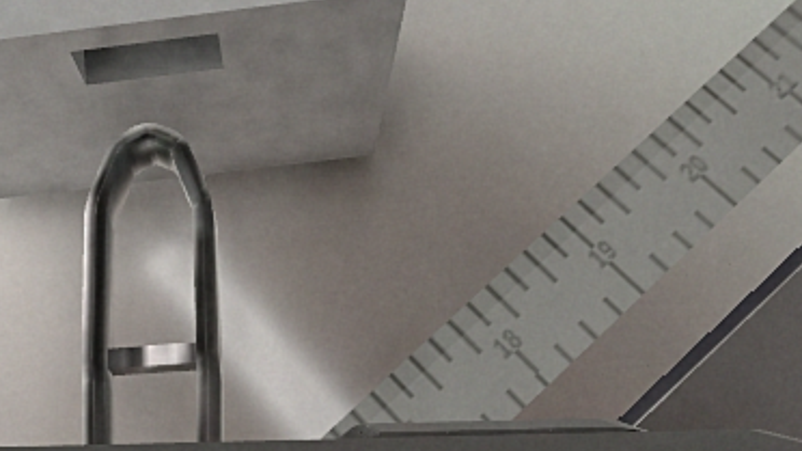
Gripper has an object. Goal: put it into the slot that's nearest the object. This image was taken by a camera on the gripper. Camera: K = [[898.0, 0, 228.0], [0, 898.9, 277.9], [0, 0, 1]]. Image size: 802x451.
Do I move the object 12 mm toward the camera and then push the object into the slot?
Not yet. Tilt the object's rear end 5° right and 6° away from the camera, pivoting on its leading end. Then make that move, and push it straight in.
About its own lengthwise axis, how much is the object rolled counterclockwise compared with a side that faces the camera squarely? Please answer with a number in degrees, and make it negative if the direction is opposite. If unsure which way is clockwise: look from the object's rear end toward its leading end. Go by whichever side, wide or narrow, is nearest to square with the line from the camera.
10
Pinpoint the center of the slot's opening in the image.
(149, 60)
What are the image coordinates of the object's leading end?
(152, 135)
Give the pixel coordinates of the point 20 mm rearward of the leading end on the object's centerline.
(150, 249)
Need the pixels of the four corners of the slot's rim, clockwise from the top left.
(69, 51), (218, 33), (223, 68), (85, 85)
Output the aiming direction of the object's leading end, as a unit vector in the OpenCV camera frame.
[-0.02, -0.93, 0.38]
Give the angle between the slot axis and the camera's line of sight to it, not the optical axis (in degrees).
60
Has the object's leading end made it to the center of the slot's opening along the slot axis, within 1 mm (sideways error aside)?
No
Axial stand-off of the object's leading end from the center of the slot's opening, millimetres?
7 mm
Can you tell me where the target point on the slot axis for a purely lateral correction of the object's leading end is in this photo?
(152, 100)
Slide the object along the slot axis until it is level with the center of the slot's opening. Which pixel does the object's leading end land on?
(149, 98)
